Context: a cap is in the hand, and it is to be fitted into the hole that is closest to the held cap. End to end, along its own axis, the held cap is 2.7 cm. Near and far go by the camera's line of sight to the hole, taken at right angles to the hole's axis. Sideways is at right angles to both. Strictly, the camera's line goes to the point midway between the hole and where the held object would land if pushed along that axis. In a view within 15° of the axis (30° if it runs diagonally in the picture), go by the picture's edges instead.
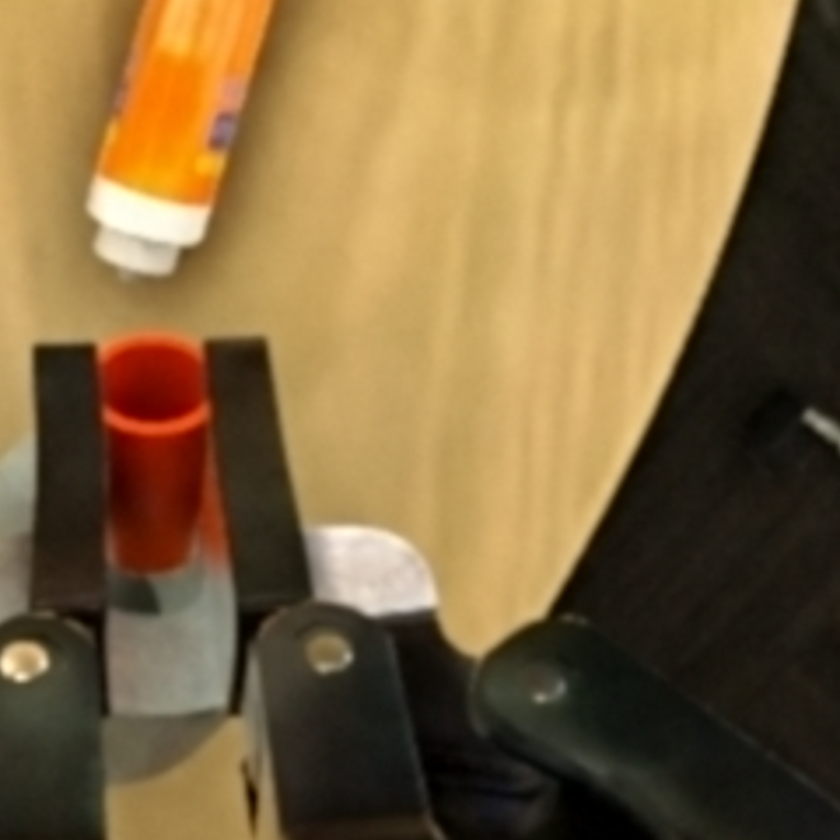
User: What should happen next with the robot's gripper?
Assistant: Tilt the cap's tail end 19 degrees right, pivoting on its leading end. Then slide it straight in.
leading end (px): (150, 542)
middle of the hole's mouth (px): (142, 558)
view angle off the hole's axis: 33 degrees
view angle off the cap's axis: 39 degrees
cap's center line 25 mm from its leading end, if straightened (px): (222, 435)
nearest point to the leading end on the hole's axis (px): (150, 546)
